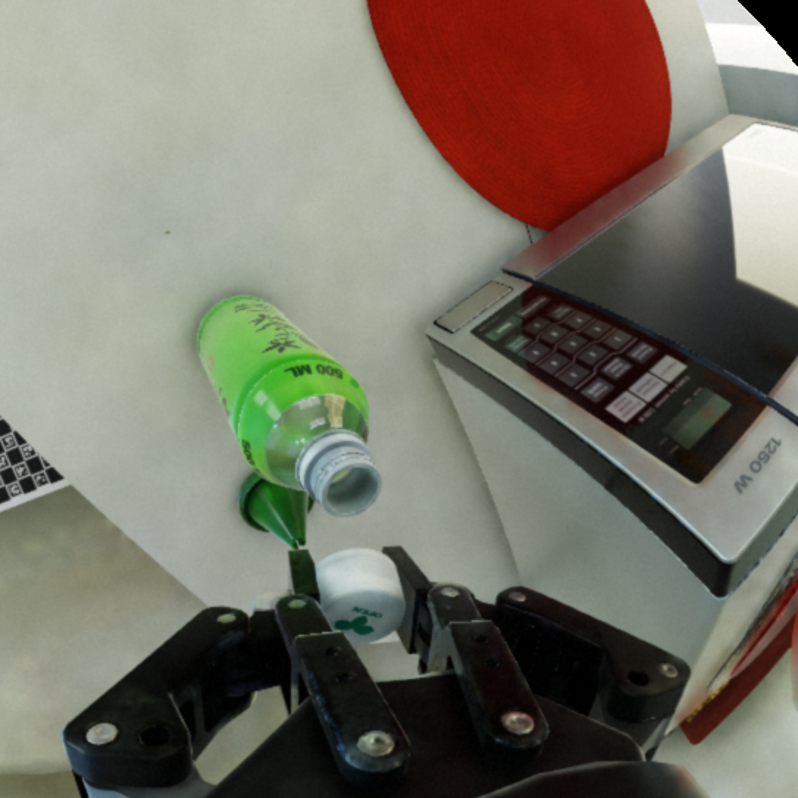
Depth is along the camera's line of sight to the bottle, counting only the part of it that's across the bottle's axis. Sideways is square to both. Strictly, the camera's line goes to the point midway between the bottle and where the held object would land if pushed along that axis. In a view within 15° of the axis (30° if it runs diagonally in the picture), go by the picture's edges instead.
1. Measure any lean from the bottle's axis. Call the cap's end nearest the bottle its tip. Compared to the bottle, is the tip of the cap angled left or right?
Right.
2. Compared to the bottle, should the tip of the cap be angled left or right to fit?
Left.
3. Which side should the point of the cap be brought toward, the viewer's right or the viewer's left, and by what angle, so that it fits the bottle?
The viewer's left, 12.5°
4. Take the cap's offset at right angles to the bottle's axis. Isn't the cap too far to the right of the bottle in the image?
No
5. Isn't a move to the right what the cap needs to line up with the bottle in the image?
Yes
